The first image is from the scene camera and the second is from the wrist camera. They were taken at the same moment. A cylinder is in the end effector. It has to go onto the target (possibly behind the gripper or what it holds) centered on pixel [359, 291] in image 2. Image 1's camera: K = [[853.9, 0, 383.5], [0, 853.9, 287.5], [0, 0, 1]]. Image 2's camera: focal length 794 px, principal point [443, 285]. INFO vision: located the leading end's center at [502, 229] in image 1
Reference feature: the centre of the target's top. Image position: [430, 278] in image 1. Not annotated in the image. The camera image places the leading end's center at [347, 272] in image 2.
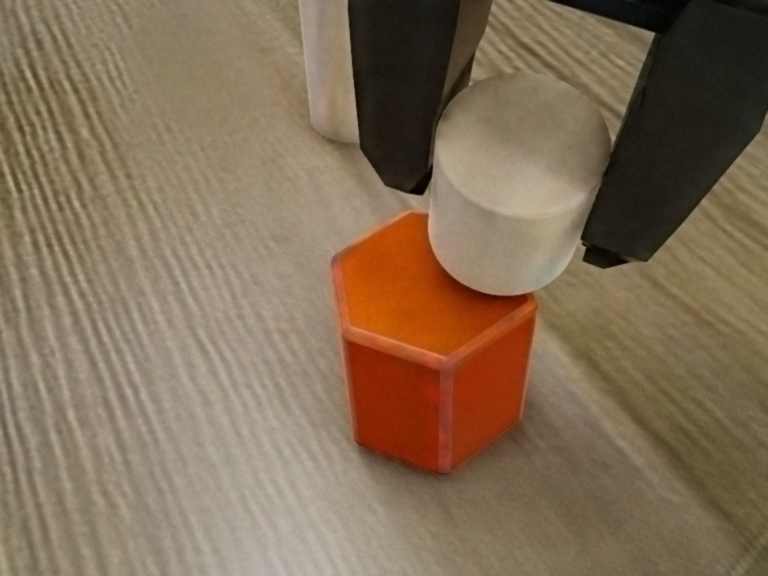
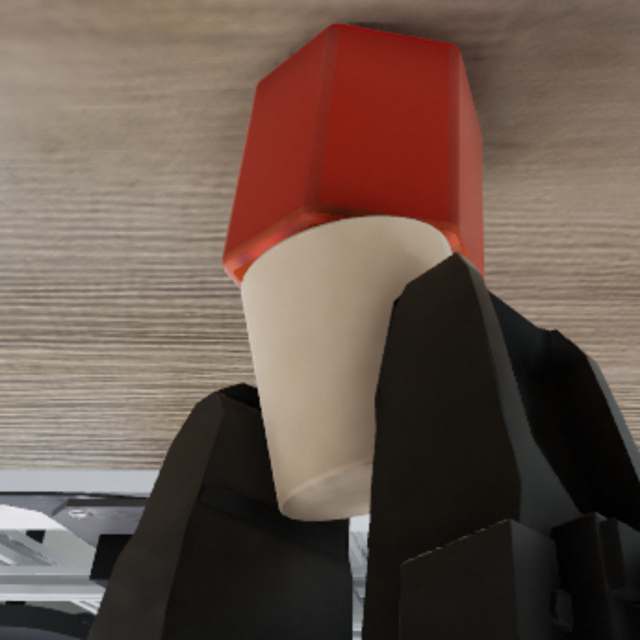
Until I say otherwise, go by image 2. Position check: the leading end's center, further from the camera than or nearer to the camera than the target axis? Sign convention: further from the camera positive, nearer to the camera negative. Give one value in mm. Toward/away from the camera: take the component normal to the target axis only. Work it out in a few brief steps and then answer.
Image 2: leading end at [347, 272], target at [359, 291]
Image 1: leading end at [502, 229], target at [430, 278]
Let g be the gap along the axis, d the offset away from image 2's camera, and s the offset to the right in image 2
s ≈ -1.9 mm
In image 2 it looks -2.5 mm out along the axis: 0.85 g + 0.53 d = -2.5
In image 1 it looks 13.8 mm across the axis (right is positive): -0.94 d + 0.34 s = 13.8
Solving: g = 6.6 mm, d = -15.4 mm
=> -15.4

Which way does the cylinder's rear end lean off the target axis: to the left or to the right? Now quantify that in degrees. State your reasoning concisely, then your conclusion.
Leading end at [347, 272]
10 mm back along its center line: [363, 338]
If it were straight, that would be at [341, 336]
The difference has a component of 21.7 px to the right
At about 7.69 px/mm, that's 21.7 / 7.69 = 2.8 mm
Its rear end leans asin(2.8 / 10) = 16° that way, so its leading end points to the left
=> Right, 16°

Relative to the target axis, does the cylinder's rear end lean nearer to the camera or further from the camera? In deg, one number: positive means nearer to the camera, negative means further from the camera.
-4
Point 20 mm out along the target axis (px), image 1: [431, 203]
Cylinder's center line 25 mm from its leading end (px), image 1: [517, 157]
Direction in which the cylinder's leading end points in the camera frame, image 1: [0.02, 0.42, 0.91]
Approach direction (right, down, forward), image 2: [0.01, -0.84, 0.54]
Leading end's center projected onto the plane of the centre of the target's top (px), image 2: [351, 233]
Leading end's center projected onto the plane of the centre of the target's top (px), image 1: [499, 253]

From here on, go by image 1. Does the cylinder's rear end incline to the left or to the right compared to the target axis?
Right

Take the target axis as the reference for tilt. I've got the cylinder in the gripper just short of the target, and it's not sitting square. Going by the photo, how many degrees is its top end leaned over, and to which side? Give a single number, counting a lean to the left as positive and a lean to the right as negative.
-3°
